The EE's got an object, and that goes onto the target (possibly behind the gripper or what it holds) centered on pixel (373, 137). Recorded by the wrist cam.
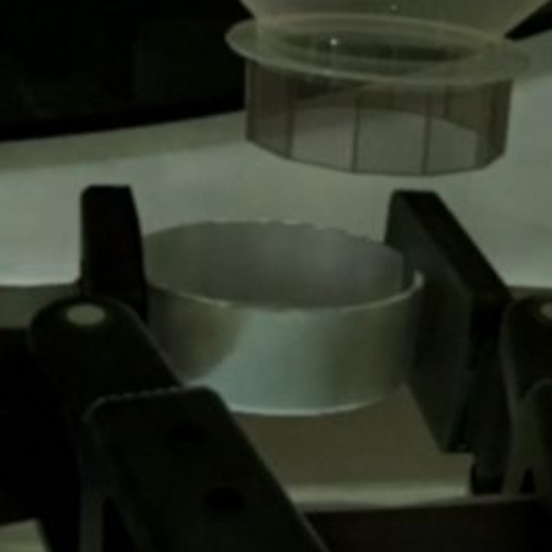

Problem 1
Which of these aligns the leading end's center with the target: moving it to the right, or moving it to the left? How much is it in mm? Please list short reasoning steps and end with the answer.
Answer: Leading end at (274, 260), target at (373, 137)
Gap along the axis ≈ 17.2 mm
Pushed straight on, it lands at (282, 135)
Its miss has a component of 91.5 px to the left
Scale that way ≈ 7.67 px/mm
Offset = 91.5 / 7.67 = 11.9 mm
Final answer: 11.9 mm right

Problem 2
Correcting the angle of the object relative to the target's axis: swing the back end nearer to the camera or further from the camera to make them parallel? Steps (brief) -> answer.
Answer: Leading end at (274, 260)
10 mm back along its center line: (268, 330)
If it were straight, that would be at (269, 328)
The difference has a component of 2.2 px nearer to the camera
At about 3.06 px/mm, that's 2.2 / 3.06 = 0.7 mm
Its back end leans asin(0.7 / 10) = 4° that way, so its leading end points further from the camera
Final answer: further
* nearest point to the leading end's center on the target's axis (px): (362, 260)
